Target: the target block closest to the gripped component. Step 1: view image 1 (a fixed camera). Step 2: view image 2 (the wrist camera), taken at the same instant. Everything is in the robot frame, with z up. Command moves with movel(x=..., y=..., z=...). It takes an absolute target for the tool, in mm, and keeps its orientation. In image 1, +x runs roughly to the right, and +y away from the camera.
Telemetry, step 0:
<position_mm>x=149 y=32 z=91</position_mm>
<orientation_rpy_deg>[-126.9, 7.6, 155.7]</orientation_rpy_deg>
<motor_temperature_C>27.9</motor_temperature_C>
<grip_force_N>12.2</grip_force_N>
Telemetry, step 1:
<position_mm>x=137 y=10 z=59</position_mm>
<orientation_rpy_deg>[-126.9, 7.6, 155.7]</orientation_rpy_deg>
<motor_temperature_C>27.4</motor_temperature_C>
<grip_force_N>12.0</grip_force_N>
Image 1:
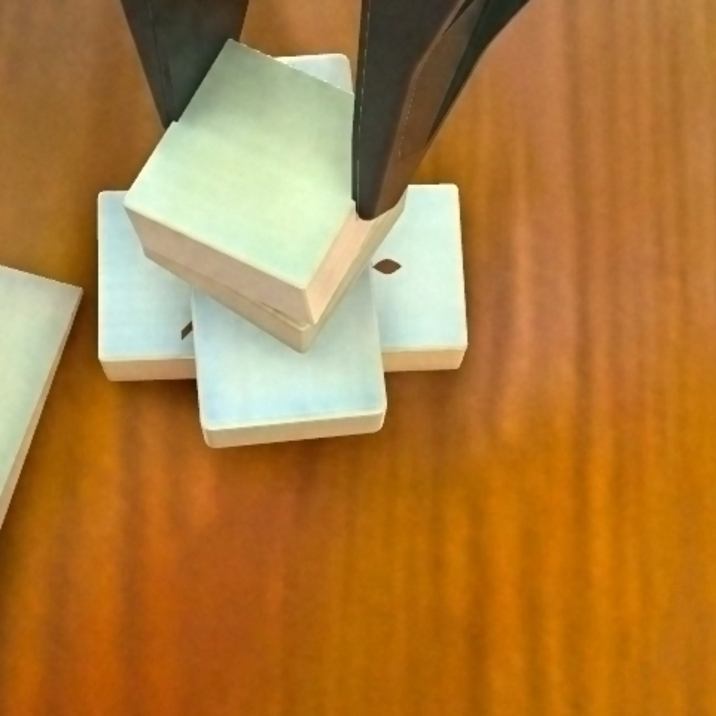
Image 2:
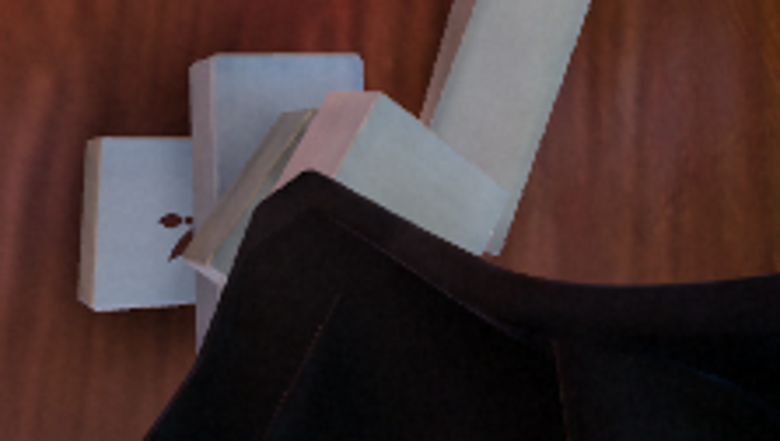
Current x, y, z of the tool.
x=137 y=10 z=59
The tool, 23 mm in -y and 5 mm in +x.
movel(x=142, y=-13, z=59)
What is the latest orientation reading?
[-126.9, 7.6, 155.7]
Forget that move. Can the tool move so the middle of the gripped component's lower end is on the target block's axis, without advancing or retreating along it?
movel(x=137, y=13, z=59)
